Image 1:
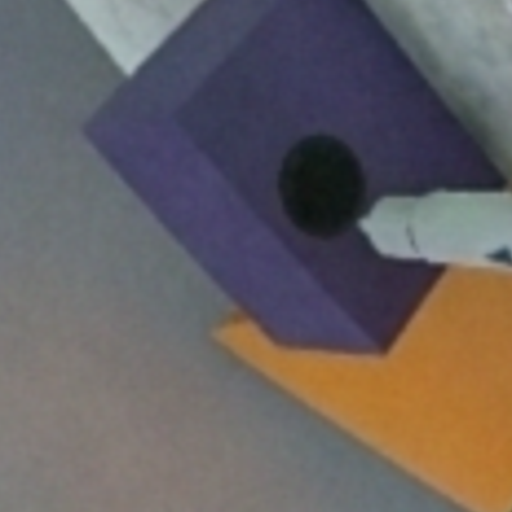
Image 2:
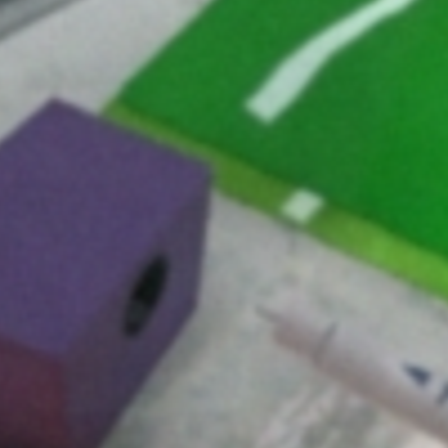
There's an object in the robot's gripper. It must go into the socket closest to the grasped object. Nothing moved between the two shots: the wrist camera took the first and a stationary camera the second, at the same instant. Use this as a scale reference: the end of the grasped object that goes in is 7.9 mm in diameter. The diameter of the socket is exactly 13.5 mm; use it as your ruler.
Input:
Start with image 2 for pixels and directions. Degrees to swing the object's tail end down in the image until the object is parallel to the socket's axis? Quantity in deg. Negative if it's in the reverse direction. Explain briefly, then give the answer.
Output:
Leading end at (255, 304)
30 mm back along its center line: (416, 393)
If it were straight, that would be at (424, 376)
The difference has a component of 19.4 px down in the image
At about 6.18 px/mm, that's 19.4 / 6.18 = 3.1 mm
Its tail end leans asin(3.1 / 30) = 6° that way, so its leading end points up in the image
Answer: -6
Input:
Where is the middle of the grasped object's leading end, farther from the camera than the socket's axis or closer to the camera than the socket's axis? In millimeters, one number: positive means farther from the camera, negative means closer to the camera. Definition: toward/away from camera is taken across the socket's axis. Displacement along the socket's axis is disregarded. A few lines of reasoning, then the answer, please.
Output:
Image 2: leading end at (255, 304), socket at (146, 295)
Image 1: leading end at (363, 223), socket at (323, 186)
Let g be the gap along the axis, d the offset away from image 2's camera, and s the offset downward in image 2
s ≈ -5.8 mm
In image 2 it looks 16.0 mm out along the axis: 0.96 g + 0.29 d + 0.01 s = 16.0
In image 1 it looks 5.5 mm across the axis (down is positive): -0.99 d + 0.14 s = 5.5
Solving: g = 18.7 mm, d = -6.4 mm
Answer: -6.4
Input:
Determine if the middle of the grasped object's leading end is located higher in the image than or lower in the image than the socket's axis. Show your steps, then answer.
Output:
Leading end at (255, 304), socket at (146, 295)
Gap along the axis ≈ 18.8 mm
Pushed straight in, it lands at (149, 259)
Its miss has a component of 34.9 px up in the image
Scale that way ≈ 6.0 px/mm
Offset = 34.9 / 6.0 = 5.8 mm
Answer: Higher
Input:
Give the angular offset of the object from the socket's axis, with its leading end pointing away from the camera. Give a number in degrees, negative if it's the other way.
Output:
4
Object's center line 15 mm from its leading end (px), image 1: (440, 229)
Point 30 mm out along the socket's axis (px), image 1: (449, 177)
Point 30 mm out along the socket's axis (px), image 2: (308, 364)
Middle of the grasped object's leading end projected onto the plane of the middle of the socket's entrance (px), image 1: (289, 225)
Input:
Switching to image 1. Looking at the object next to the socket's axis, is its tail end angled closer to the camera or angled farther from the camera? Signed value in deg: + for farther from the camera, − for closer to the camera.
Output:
6
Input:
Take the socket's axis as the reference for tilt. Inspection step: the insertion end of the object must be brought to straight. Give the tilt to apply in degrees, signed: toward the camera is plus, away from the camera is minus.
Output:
-6°
